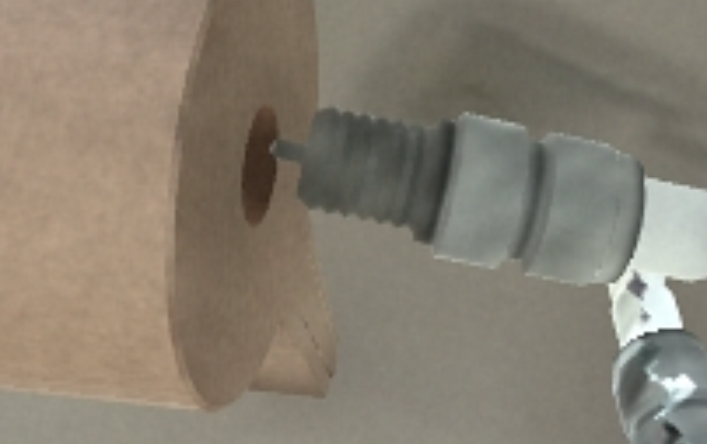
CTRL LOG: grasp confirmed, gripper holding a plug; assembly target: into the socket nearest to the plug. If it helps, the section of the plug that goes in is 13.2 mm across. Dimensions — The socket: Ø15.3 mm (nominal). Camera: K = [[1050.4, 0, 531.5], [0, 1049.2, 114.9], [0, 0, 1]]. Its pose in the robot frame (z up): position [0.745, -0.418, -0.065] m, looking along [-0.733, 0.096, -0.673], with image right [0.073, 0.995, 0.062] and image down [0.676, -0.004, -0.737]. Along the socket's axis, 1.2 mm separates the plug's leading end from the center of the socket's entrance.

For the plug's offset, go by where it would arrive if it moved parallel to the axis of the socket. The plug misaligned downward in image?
No
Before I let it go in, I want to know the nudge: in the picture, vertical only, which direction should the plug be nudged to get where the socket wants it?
Down
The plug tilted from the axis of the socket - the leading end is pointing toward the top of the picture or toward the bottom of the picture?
up
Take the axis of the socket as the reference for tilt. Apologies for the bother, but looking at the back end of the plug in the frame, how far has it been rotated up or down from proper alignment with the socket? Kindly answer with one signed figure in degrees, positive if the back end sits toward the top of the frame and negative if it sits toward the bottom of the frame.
-6°
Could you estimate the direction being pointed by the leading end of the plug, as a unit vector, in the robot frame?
[-0.08, -0.97, 0.22]
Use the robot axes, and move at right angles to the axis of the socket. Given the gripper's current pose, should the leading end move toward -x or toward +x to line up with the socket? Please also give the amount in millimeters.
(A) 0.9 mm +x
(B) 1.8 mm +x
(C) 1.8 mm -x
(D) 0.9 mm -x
A
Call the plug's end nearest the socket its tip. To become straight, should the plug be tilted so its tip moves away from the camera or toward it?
It should be tilted so its tip moves away from the camera.
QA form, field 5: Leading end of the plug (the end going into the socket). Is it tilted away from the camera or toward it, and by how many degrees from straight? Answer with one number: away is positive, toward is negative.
-12°
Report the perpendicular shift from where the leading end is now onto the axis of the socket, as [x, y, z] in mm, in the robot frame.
[0.9, -0.1, -2.3]
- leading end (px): [270, 147]
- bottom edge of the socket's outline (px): [253, 228]
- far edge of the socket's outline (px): [277, 166]
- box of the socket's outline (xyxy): [241, 103, 278, 227]
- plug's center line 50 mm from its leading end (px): [657, 227]
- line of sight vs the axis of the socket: 75°
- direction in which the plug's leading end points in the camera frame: [-0.96, -0.21, -0.18]
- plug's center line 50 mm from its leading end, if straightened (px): [681, 189]
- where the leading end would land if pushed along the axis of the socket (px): [261, 146]
